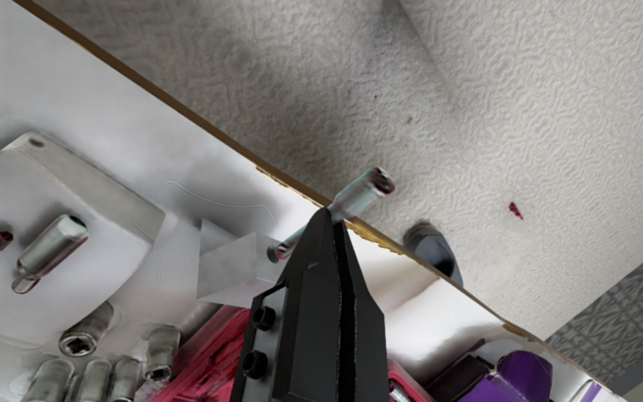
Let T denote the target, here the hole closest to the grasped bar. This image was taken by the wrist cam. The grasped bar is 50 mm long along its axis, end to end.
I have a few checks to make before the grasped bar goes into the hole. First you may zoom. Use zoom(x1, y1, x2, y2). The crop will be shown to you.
zoom(230, 210, 330, 310)
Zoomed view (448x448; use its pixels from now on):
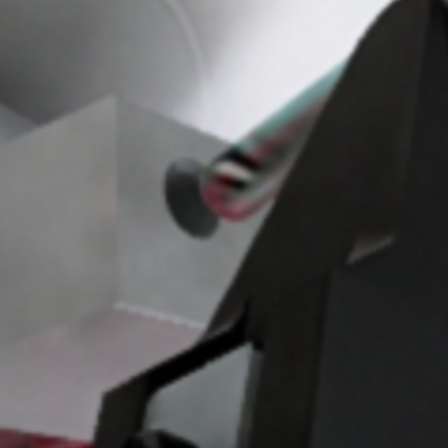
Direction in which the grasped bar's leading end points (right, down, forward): [-0.72, 0.54, 0.44]
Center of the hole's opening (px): (193, 197)
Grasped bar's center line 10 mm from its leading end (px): (305, 135)
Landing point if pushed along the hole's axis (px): (171, 214)
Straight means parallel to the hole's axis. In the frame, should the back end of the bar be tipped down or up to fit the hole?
down
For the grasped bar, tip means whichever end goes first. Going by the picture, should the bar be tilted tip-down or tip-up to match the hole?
tip-up
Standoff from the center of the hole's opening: 5.5 mm
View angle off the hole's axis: 52 deg
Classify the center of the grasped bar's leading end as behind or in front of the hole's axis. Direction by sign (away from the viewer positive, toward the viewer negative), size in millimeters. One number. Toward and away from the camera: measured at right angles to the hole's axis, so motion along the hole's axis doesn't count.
-3.6
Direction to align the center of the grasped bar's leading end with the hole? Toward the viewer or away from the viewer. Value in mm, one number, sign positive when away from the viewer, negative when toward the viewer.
3.6
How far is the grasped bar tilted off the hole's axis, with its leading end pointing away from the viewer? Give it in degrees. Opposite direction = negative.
1
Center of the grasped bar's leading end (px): (221, 195)
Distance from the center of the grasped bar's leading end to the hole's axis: 3.6 mm
